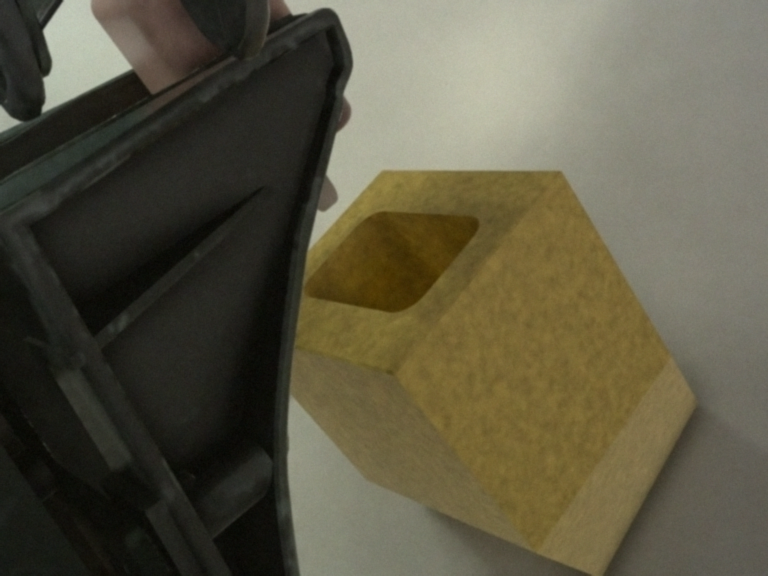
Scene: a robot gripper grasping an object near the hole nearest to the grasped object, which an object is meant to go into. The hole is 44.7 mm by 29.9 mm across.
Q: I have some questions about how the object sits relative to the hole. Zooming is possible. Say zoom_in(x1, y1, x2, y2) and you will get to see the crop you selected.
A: zoom_in(90, 0, 500, 410)
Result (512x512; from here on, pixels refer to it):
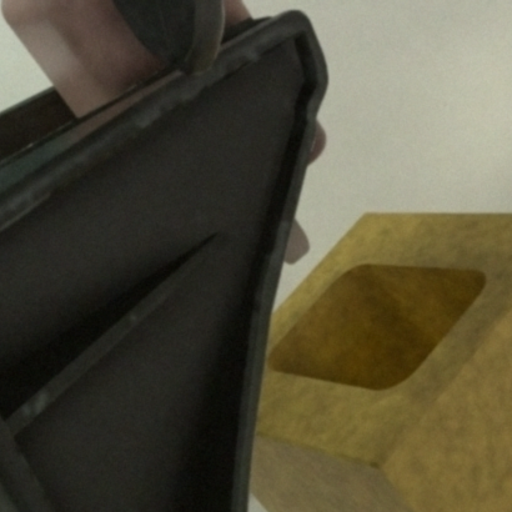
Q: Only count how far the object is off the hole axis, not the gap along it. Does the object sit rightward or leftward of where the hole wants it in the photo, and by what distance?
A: Leftward, 4.8 mm
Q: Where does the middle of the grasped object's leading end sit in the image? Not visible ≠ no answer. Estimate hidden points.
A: [285, 252]
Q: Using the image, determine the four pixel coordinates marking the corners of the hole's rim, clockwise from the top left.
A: [350, 262], [499, 271], [396, 394], [255, 367]
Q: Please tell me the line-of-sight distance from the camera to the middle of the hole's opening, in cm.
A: 23.2 cm
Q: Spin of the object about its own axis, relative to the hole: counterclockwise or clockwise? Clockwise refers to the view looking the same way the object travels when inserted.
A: Clockwise
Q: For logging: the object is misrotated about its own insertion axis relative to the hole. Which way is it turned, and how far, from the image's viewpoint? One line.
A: clockwise 11 degrees
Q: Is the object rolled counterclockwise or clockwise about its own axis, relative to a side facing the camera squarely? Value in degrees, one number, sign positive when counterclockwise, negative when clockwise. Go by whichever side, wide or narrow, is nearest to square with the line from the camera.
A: 14
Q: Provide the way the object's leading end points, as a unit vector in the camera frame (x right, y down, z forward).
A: [0.51, 0.74, 0.45]
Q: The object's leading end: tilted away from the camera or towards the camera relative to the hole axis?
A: Towards
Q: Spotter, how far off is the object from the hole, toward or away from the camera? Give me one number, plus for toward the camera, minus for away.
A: -3.1 mm
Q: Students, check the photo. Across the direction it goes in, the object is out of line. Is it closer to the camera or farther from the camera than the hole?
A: Farther
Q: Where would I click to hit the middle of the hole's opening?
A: [371, 322]
